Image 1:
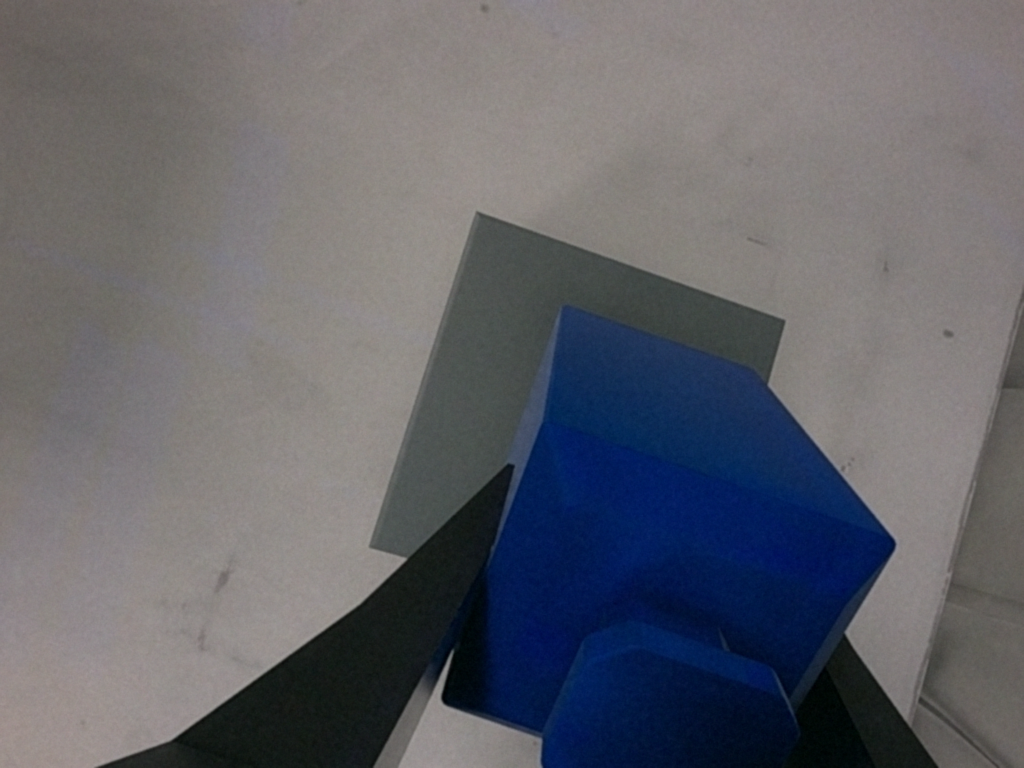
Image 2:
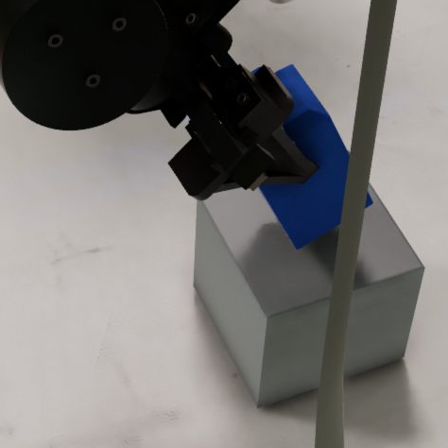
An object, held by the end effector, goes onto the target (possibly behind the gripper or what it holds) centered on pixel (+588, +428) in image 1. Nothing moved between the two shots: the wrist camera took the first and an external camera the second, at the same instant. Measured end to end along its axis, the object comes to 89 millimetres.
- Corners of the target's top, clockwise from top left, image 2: (196,191), (348,148), (426,266), (266,318)
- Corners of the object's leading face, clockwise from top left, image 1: (562,302), (757,369), (675,541), (498,481)
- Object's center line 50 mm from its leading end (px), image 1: (638,547)
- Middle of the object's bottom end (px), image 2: (317,199)
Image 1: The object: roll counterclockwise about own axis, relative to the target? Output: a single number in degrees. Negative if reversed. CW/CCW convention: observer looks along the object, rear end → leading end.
0
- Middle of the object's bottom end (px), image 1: (621,428)
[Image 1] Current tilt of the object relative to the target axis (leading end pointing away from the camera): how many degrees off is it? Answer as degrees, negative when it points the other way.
12
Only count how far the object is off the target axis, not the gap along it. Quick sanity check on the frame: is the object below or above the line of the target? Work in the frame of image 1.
Above
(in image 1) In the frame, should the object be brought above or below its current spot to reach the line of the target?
Below
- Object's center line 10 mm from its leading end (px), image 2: (311,188)
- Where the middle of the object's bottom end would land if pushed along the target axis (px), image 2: (313,229)
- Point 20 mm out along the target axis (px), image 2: (313,203)
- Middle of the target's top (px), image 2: (310,228)
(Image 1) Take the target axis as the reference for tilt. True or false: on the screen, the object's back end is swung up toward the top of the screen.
False
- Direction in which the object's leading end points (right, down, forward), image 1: [0.10, -0.31, 0.94]
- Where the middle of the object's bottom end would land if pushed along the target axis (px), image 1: (594,424)
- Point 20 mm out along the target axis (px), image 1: (610,431)
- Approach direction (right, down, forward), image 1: [-0.14, 0.03, 0.99]
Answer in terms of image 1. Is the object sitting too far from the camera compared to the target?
Yes
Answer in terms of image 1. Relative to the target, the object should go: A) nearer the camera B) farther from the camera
A
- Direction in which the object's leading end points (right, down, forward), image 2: [0.29, 0.57, 0.76]
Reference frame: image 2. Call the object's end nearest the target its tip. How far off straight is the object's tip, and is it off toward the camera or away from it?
6°, away from the camera
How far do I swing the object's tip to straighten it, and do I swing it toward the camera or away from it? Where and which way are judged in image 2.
6°, toward the camera
